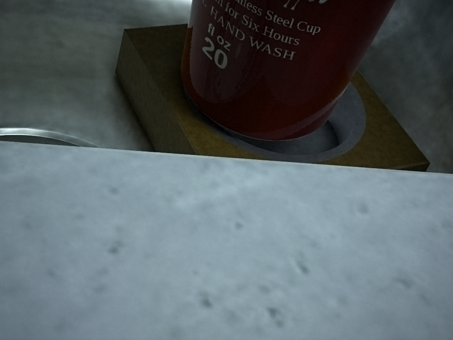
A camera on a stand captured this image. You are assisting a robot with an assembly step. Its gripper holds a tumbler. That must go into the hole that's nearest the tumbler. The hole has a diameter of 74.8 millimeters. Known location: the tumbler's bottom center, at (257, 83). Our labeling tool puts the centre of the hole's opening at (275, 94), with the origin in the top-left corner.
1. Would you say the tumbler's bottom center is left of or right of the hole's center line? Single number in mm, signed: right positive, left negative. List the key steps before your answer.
Bottom at (257, 83), hole at (275, 94)
Gap along the axis ≈ 5.0 mm
Pushed straight in, it lands at (254, 91)
Its miss has a component of 20.6 px left
Scale that way ≈ 2.26 px/mm
Offset = 20.6 / 2.26 = 9.1 mm
=> -9.1

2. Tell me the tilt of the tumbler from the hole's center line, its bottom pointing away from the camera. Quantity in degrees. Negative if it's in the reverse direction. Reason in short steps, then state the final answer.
If it were straight, the tumbler would be seen about 53° from end-on
It's seen about 48° from end-on
Its back end leans 53 - 48 = 5° towards the camera, so its bottom points away from the camera
=> +5

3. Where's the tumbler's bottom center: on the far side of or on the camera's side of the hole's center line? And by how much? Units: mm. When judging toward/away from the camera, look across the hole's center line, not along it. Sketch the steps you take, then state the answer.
Bottom at (257, 83), hole at (275, 94)
Gap along the axis ≈ 5.0 mm
Pushed straight in, it lands at (254, 91)
Its miss has a component of 4.1 px towards the camera
Scale that way ≈ 1.39 px/mm
Offset = 4.1 / 1.39 = 2.9 mm
=> 2.9 mm to the camera's side

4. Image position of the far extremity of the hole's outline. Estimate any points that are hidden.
(291, 48)

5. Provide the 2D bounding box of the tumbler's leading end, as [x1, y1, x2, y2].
[180, 29, 332, 142]

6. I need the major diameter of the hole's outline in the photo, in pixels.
169

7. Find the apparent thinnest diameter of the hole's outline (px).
103

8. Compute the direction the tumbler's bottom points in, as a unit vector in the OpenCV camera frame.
[-0.23, 0.63, 0.74]

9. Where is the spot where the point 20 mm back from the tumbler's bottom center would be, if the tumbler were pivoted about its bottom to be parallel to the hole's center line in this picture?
(270, 47)

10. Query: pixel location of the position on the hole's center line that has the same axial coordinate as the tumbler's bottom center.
(278, 86)
